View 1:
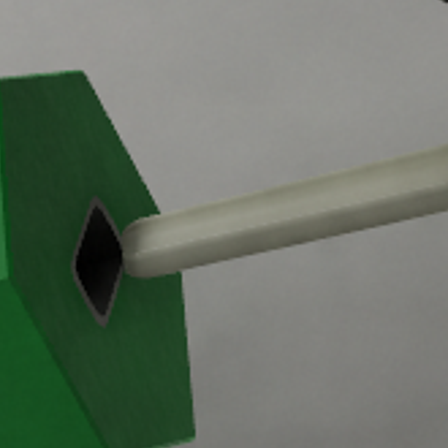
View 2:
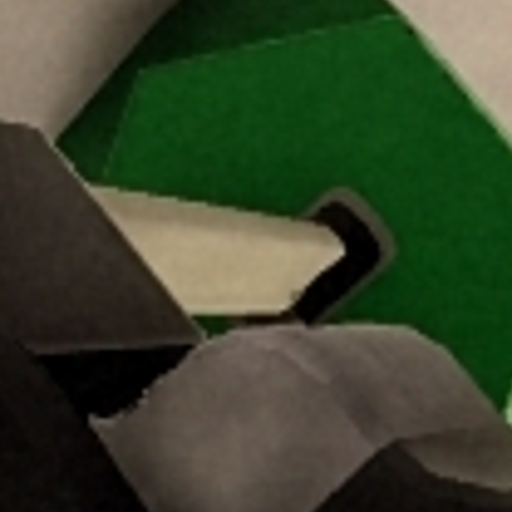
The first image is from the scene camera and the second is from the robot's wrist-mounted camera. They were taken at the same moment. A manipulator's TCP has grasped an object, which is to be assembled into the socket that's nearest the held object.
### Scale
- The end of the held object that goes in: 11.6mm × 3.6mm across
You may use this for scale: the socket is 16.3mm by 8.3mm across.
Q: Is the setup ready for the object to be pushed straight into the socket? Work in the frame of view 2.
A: No. Swing the object's rear end 15° right, pivoting on its leading end. Then push it straight in.
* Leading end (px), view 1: [124, 252]
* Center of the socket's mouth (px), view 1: [99, 260]
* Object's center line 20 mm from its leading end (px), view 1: [282, 215]
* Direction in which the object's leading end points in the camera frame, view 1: [-0.96, 0.23, 0.16]
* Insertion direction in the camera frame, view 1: [-0.87, 0.28, 0.39]
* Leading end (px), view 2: [310, 270]
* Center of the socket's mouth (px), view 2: [306, 274]
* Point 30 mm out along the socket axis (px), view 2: [217, 271]
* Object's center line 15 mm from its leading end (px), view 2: [231, 264]
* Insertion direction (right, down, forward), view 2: [0.18, -0.04, 0.98]
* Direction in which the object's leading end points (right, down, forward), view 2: [0.42, -0.01, 0.91]
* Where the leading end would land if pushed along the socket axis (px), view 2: [320, 270]
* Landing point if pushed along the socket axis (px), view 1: [94, 262]
